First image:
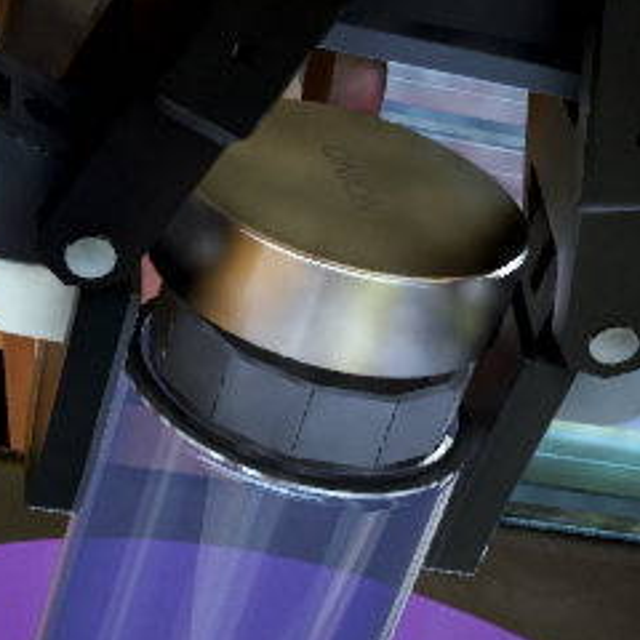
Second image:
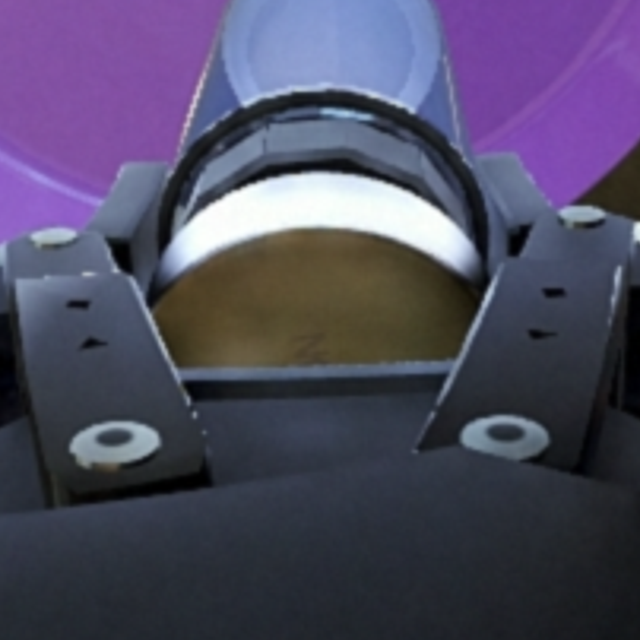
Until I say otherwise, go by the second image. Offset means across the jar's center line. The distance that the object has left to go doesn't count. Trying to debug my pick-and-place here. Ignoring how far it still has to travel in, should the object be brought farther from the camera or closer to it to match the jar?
Closer
